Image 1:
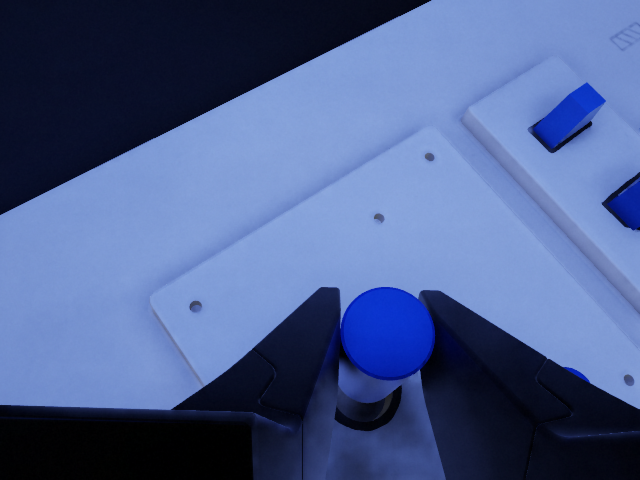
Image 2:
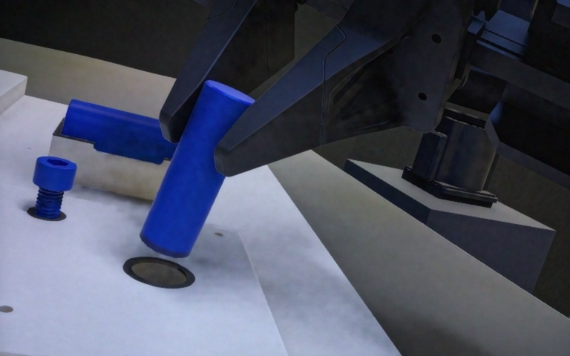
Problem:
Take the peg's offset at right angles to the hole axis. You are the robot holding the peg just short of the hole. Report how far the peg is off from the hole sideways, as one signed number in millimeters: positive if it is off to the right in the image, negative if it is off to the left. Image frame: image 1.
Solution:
-1.2 mm

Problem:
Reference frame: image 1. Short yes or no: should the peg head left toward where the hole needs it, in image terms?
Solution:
No

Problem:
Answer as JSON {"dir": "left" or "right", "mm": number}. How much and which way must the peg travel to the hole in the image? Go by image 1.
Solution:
{"dir": "right", "mm": 1.2}

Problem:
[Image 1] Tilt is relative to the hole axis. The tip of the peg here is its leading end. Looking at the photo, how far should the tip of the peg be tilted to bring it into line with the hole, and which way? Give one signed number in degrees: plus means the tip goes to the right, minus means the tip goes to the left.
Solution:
-9°

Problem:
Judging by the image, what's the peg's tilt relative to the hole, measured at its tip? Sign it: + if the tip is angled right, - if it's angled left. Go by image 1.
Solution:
9°

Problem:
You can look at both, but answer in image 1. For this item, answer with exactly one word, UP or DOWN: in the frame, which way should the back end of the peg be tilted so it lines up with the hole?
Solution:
UP

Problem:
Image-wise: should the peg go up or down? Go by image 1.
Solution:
Down

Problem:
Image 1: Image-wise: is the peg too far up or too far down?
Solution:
Too far up
